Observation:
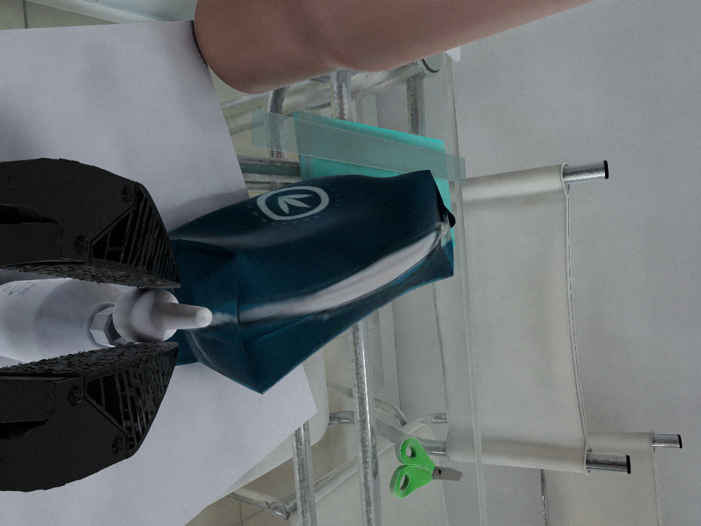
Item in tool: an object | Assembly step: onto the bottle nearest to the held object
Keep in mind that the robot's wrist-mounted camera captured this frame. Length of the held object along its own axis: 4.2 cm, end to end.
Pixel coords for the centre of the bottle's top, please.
(124, 328)

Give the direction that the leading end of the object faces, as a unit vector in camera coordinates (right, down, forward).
[-0.75, 0.05, 0.66]

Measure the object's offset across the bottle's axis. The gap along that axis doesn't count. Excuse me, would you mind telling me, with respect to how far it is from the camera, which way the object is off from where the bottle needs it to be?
Too far from the camera

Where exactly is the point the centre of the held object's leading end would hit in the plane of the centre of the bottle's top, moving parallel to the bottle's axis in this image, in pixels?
(133, 314)

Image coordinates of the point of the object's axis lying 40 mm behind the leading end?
(201, 317)

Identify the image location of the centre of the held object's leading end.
(137, 315)

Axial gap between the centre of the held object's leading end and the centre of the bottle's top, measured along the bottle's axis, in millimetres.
3.6 mm

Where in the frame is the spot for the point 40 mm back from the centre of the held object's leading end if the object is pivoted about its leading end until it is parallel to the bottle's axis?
(199, 318)

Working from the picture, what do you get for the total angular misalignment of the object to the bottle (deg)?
1.0°
